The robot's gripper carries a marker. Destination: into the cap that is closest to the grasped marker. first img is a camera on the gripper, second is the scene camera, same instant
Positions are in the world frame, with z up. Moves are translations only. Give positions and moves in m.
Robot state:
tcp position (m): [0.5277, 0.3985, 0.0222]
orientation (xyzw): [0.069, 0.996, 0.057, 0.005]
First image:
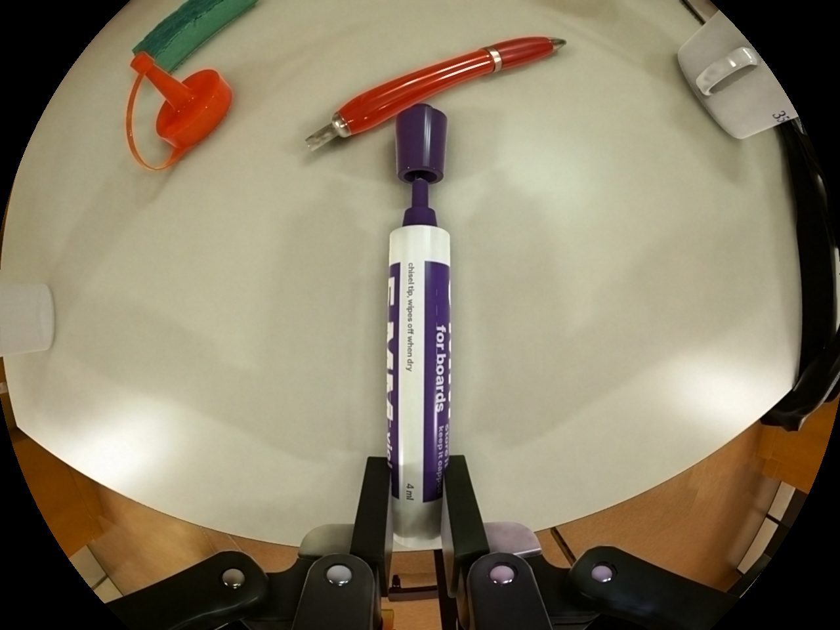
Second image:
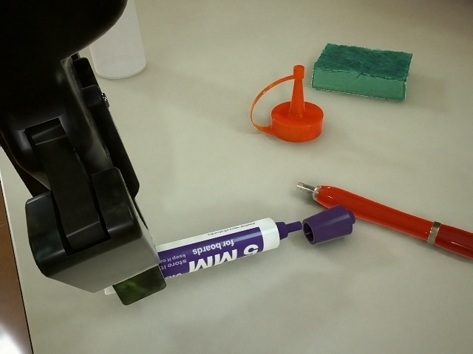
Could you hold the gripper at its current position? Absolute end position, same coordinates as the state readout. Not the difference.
[0.5277, 0.3985, 0.0222]
